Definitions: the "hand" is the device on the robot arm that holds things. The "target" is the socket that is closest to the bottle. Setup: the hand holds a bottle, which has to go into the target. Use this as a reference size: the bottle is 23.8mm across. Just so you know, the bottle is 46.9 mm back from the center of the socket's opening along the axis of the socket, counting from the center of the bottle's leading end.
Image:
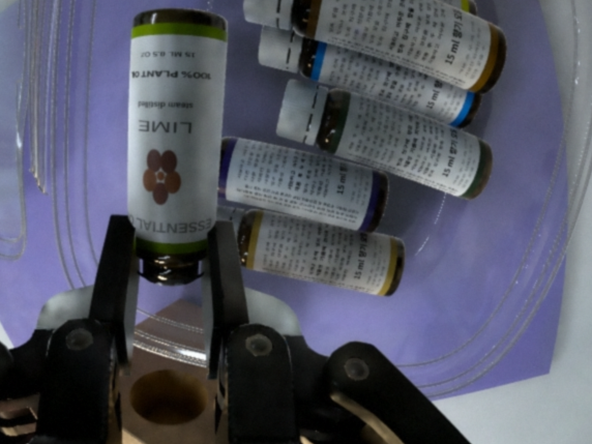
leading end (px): x=170, y=273
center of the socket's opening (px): x=168, y=395
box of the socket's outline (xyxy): [129, 369, 207, 425]
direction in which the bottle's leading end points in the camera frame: [-0.05, 0.91, 0.40]
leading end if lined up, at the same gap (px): x=171, y=277
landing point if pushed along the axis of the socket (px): x=167, y=391
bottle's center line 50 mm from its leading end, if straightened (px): x=178, y=92

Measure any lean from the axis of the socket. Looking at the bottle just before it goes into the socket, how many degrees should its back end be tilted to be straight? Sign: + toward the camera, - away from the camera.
+2°

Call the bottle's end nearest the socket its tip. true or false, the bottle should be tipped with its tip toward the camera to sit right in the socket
false

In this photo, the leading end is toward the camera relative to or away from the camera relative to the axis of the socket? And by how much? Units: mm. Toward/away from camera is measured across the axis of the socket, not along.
away, 2.3 mm

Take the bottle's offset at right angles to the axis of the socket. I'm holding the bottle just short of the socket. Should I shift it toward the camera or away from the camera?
I should shift it toward the camera.
